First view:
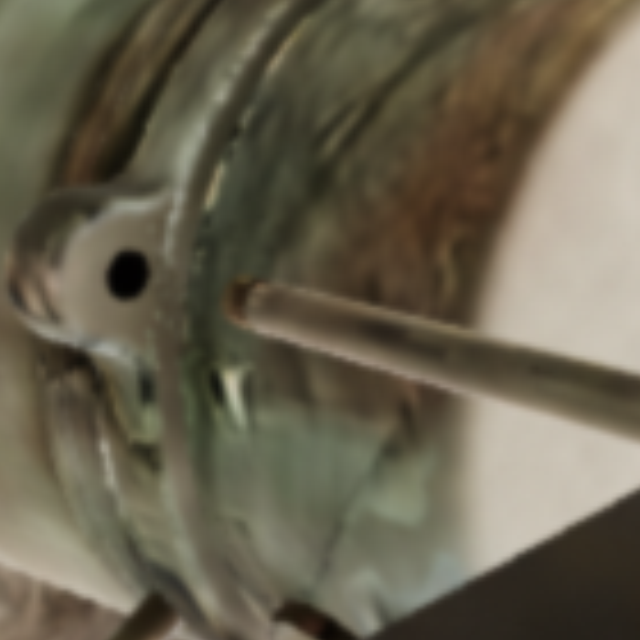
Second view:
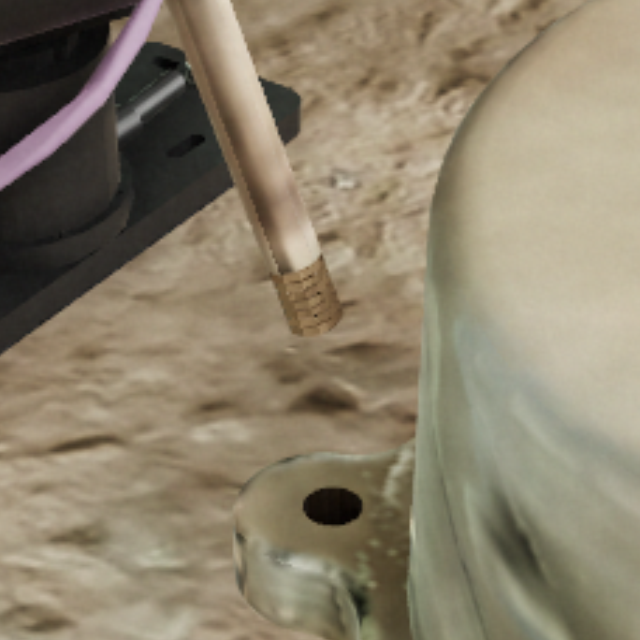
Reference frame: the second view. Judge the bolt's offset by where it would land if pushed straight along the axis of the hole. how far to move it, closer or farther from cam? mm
closer, 0.8 mm

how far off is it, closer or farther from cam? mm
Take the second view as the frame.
farther, 0.8 mm

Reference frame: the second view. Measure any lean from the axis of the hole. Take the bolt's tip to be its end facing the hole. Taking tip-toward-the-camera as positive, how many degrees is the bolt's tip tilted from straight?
6 degrees

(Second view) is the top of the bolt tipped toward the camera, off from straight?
no

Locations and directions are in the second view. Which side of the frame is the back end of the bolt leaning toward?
Left

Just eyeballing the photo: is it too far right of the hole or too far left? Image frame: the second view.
It's too far left.
